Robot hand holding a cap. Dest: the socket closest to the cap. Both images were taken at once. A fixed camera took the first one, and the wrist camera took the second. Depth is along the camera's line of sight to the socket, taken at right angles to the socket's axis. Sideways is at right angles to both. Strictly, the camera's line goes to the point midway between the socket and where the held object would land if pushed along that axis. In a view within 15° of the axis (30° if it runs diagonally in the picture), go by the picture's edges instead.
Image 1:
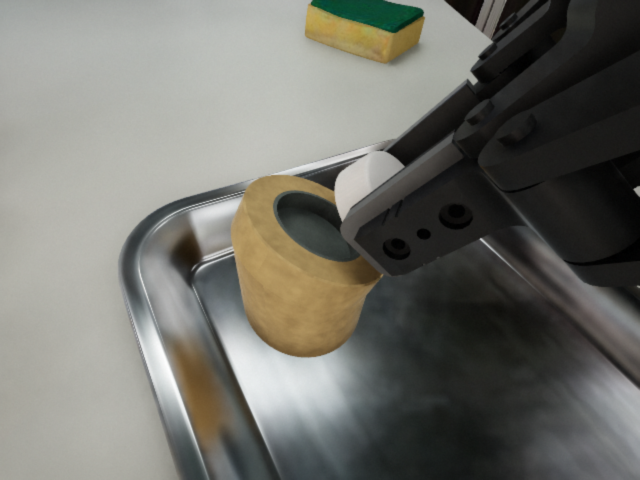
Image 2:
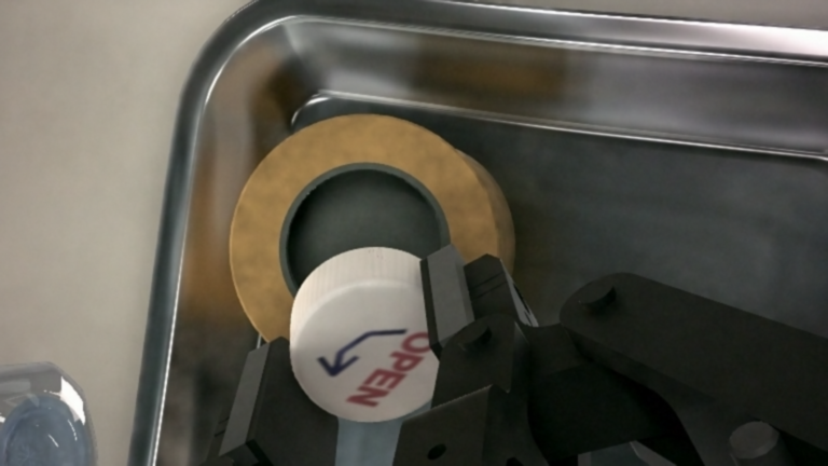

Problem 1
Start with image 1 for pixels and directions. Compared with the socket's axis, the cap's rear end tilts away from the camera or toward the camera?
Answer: toward

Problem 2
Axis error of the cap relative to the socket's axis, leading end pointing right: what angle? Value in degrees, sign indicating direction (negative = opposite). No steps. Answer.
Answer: -22

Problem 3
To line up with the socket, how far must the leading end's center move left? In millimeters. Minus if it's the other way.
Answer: 11.8

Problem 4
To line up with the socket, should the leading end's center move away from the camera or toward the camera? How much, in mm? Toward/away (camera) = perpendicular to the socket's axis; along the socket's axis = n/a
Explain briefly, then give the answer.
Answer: Leading end at [369, 212], socket at [320, 223]
Gap along the axis ≈ 16.4 mm
Pushed straight in, it lands at [344, 248]
Its miss has a component of 7.1 px toward the camera
Scale that way ≈ 1.49 px/mm
Offset = 7.1 / 1.49 = 4.8 mm
Answer: away, 4.8 mm

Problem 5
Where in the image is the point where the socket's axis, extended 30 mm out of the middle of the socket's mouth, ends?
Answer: [364, 153]

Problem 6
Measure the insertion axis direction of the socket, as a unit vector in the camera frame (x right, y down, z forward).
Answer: [-0.45, 0.70, 0.55]

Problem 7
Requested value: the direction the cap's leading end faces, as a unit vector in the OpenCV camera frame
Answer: [-0.68, 0.36, 0.64]

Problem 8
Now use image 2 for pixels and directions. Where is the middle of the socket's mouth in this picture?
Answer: [365, 249]

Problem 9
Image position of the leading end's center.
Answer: [372, 320]

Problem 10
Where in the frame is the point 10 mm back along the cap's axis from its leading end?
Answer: [375, 348]

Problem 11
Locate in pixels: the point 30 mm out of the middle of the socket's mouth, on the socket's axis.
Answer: [369, 260]

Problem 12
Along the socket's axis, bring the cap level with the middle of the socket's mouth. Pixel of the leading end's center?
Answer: [370, 309]

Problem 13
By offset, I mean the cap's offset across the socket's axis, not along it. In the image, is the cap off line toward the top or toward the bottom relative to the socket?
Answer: Toward the bottom

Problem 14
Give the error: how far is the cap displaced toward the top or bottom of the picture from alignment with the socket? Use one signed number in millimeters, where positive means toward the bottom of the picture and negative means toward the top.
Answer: +12.7 mm

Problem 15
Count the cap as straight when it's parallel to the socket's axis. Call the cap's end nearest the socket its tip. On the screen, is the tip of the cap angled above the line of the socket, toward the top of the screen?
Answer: Yes
